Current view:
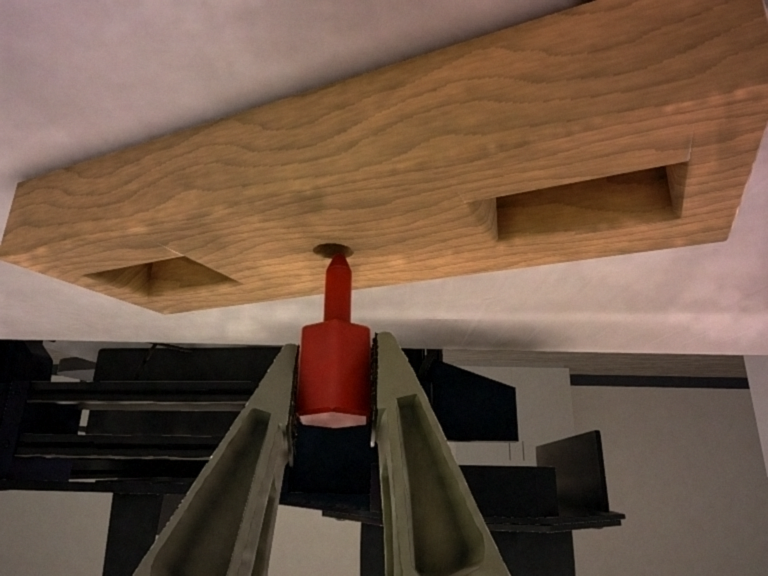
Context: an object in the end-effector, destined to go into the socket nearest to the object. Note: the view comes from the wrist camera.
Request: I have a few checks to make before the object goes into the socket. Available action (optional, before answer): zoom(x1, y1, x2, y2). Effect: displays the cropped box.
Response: zoom(280, 220, 450, 390)
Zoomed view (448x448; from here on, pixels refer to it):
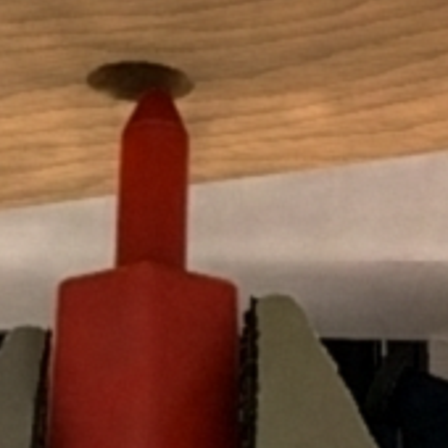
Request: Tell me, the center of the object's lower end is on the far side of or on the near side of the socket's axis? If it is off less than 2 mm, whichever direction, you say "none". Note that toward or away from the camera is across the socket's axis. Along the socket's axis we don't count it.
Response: none
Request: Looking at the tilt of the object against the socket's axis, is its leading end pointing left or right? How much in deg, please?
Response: Left, 1°
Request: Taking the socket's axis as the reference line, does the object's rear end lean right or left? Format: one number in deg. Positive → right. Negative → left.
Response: 1
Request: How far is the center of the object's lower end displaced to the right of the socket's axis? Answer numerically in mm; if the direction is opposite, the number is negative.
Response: 1.7
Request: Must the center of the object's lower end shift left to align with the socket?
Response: Yes
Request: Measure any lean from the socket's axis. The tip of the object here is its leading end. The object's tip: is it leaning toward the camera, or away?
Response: away
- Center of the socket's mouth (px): [140, 82]
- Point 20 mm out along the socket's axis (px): [130, 271]
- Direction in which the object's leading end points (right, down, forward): [-0.01, -0.90, 0.44]
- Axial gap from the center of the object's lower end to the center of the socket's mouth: 1.2 mm
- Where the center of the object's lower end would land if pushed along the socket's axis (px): [157, 83]
